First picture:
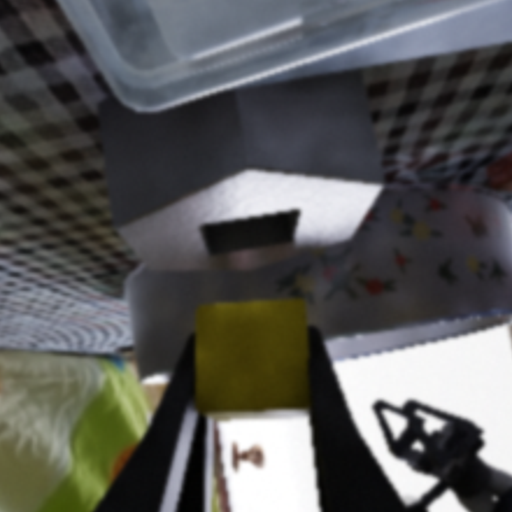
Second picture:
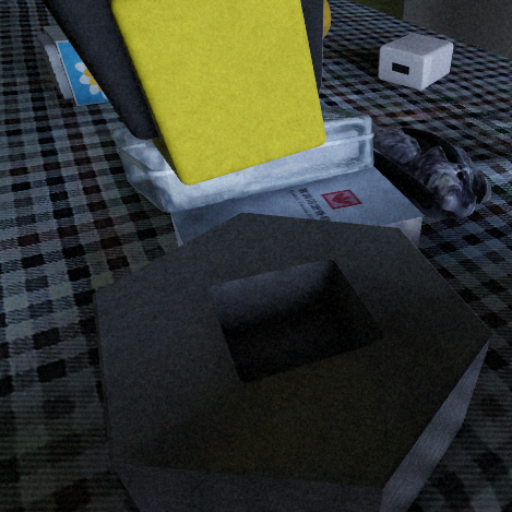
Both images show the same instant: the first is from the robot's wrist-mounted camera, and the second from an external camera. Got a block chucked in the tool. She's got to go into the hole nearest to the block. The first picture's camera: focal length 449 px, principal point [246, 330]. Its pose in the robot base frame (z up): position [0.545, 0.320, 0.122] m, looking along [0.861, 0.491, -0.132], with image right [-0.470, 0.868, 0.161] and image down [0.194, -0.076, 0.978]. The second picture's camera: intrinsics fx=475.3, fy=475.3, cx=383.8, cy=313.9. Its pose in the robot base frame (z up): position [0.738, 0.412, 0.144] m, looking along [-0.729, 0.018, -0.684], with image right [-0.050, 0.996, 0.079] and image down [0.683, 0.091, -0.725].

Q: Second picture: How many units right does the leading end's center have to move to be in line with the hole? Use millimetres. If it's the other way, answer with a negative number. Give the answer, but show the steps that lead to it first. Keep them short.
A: Leading end at [238, 147], hole at [293, 311]
Gap along the axis ≈ 29.6 mm
Pushed straight in, it lands at [254, 267]
Its miss has a component of 34.0 px left
Scale that way ≈ 4.49 px/mm
Offset = 34.0 / 4.49 = 7.6 mm
=> +7.6
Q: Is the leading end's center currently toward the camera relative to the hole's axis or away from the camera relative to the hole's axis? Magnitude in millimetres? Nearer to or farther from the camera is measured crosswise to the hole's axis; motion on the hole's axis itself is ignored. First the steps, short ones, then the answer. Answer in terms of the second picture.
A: The second picture: leading end at [238, 147], hole at [293, 311]
The first picture: leading end at [254, 316], hole at [250, 234]
Let g be the gap along the axis, d the offset away from the second picture's camera, and s the offset to the right in the second picture
s ≈ -7.6 mm
In the second picture it looks 33.0 mm out along the axis: 0.73 g + 0.68 d + 0.03 s = 33.0
In the first picture it looks 21.9 mm out along the axis: 0.94 g - 0.32 d + 0.09 s = 21.9
Solving: g = 29.8 mm, d = 16.9 mm
=> 16.9 mm away
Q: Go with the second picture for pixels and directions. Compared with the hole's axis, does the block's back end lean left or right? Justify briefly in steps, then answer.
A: Leading end at [238, 147]
20 mm back along its center line: [203, 30]
If it were straight, that would be at [222, 32]
The difference has a component of 19.7 px left
At about 6.22 px/mm, that's 19.7 / 6.22 = 3.2 mm
Its back end leans asin(3.2 / 20) = 9° that way, so its leading end points right
=> left
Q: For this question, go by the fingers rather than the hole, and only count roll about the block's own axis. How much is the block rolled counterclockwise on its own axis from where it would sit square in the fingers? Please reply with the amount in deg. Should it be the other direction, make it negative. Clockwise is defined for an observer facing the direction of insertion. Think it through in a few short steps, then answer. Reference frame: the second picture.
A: Across its leading end, its midline runs from [168, 167] to [301, 129]
Square in the fingers, that would run from [168, 167] to [301, 129]
So it's rolled about 0°
=> 0
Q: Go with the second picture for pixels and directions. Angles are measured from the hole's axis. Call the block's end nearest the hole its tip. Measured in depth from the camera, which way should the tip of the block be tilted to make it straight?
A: Away from the camera
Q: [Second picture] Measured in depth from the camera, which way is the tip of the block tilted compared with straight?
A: Toward the camera
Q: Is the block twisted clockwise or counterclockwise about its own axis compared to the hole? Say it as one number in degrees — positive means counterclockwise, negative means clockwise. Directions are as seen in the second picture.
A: +5
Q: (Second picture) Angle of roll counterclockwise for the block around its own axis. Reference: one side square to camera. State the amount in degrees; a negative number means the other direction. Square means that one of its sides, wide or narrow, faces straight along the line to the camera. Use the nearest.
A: +12
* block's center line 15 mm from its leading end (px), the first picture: [256, 370]
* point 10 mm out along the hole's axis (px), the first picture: [255, 264]
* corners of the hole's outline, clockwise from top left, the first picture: [198, 225], [301, 208], [293, 242], [208, 255]
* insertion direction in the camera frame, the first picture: [-0.16, -0.98, 0.13]
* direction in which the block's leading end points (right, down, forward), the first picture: [-0.03, -0.96, 0.27]
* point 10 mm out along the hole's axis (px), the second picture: [291, 276]
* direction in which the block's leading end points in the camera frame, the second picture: [0.10, 0.77, 0.63]
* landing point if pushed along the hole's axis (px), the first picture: [237, 214]
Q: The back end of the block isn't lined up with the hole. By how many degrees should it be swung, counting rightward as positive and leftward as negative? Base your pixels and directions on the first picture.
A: +7°
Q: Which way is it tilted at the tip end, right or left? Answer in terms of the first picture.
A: right
